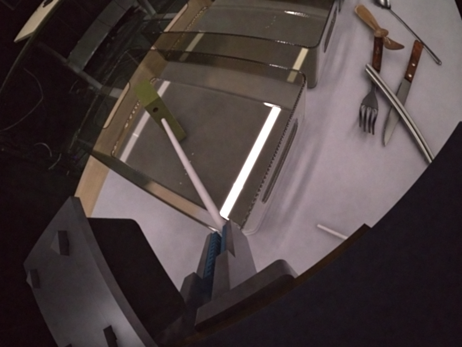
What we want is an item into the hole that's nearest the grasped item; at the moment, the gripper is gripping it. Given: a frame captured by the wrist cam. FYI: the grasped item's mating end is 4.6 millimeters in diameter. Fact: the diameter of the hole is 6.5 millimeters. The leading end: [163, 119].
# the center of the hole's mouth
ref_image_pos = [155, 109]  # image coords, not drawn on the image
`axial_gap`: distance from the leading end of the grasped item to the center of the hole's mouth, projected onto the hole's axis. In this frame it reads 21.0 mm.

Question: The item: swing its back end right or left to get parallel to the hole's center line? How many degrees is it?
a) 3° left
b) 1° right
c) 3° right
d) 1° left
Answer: c
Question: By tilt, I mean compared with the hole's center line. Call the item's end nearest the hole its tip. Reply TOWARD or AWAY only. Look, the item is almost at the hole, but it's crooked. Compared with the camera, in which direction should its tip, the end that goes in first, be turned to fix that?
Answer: TOWARD
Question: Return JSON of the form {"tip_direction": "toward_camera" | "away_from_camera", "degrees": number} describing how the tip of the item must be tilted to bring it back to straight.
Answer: {"tip_direction": "toward_camera", "degrees": 9}
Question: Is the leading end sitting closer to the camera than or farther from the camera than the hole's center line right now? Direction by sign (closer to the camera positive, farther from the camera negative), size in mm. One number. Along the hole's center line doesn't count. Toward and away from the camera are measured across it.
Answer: +3.4
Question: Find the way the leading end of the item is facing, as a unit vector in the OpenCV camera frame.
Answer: [-0.49, -0.71, 0.51]
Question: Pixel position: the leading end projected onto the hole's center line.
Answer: [163, 122]
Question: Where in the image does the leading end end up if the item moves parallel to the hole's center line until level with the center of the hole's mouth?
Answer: [155, 107]
